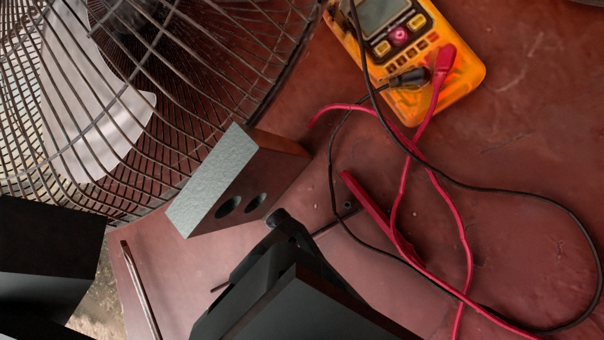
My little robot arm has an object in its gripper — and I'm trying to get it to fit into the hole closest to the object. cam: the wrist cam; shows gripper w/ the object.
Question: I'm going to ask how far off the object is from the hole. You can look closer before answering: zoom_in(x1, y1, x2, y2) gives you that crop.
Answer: zoom_in(230, 160, 330, 260)
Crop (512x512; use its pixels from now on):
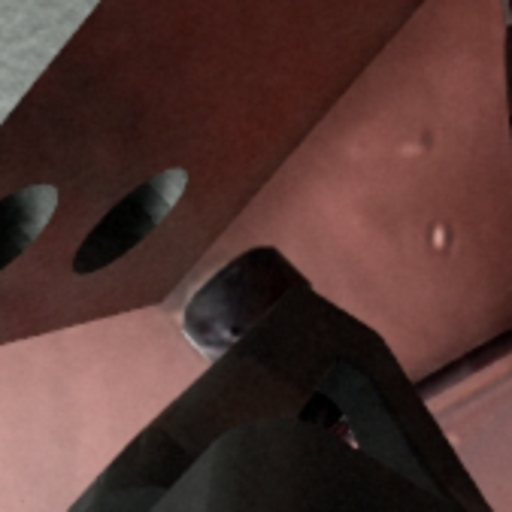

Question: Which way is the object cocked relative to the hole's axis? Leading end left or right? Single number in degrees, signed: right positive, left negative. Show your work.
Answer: Leading end at (222, 282)
20 mm back along its center line: (323, 394)
If it were straight, that would be at (323, 394)
The difference has a component of 0.1 px left
At about 7.91 px/mm, that's 0.1 / 7.91 = 0.0 mm
Its tail end leans asin(0.0 / 20) = 0° that way
Answer: 0

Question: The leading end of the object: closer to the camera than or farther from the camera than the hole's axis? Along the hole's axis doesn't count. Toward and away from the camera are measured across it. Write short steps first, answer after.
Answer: Leading end at (222, 282), hole at (130, 221)
Gap along the axis ≈ 11.8 mm
Pushed straight in, it lands at (164, 218)
Its miss has a component of 20.9 px farther from the camera
Scale that way ≈ 2.3 px/mm
Offset = 20.9 / 2.3 = 9.1 mm
Answer: Farther

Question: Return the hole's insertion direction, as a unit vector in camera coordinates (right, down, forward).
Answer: [-0.68, -0.68, 0.28]

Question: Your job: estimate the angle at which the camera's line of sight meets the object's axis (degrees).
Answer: 76°

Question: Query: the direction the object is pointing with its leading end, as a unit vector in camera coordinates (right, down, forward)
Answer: [-0.68, -0.68, 0.28]
